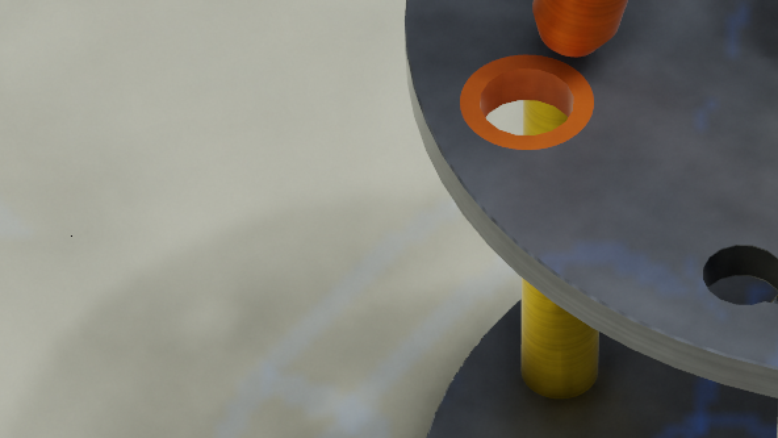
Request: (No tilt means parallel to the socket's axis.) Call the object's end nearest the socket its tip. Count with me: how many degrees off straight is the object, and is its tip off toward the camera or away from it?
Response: 2 degrees, away from the camera.
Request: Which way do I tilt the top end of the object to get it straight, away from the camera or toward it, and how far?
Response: Away from the camera, 2 degrees
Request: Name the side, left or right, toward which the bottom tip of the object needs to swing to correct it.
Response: right
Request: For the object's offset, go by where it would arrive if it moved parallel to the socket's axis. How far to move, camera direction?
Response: 8.6 mm toward the camera.
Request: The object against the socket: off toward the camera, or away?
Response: away
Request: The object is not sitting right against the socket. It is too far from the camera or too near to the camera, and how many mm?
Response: Too far from the camera, by 8.6 mm.
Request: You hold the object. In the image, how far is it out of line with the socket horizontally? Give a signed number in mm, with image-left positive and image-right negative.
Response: -5.5 mm
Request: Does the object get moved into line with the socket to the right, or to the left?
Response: left
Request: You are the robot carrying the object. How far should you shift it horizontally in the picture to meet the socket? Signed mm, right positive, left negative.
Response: -5.5 mm
